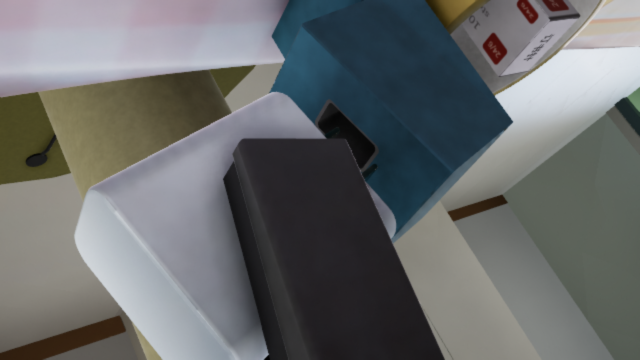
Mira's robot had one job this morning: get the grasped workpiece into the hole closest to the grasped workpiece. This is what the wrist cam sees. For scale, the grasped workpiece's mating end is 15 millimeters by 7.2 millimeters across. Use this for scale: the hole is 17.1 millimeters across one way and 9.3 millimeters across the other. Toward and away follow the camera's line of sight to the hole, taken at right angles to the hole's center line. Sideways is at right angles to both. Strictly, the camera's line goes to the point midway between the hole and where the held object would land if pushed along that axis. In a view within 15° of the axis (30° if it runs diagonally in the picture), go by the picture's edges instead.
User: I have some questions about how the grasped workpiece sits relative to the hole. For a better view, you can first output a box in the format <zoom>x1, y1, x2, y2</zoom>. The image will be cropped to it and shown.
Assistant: <zoom>150, 30, 410, 290</zoom>
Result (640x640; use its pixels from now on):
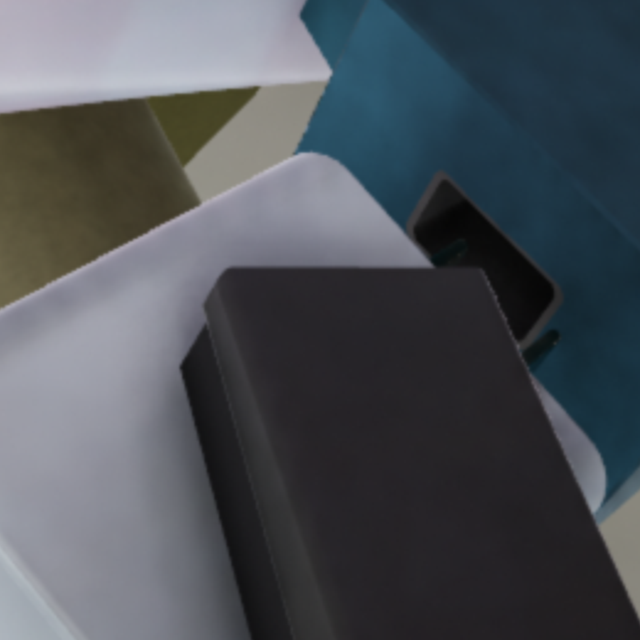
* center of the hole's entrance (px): [482, 261]
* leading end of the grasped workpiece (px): [500, 303]
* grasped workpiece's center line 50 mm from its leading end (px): [136, 551]
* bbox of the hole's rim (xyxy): [409, 175, 559, 345]
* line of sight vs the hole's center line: 44°
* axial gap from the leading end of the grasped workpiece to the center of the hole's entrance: 2.8 mm
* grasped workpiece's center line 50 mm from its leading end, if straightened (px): [131, 541]
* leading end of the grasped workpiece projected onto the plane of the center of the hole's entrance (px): [517, 292]
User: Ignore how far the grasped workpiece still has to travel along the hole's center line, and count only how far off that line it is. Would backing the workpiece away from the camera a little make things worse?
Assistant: No
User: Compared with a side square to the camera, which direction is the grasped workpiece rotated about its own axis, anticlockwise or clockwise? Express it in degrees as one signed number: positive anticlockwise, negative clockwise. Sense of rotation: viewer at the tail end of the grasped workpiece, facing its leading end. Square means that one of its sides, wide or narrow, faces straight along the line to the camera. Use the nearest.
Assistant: 14
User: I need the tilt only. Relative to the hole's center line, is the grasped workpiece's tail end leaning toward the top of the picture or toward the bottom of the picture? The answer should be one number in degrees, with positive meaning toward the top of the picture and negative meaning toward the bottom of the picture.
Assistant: -1
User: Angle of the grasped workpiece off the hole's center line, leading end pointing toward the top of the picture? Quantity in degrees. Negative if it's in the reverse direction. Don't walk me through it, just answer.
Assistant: 1
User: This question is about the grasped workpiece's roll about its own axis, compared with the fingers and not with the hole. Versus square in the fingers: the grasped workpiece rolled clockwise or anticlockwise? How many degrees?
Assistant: anticlockwise, 3°
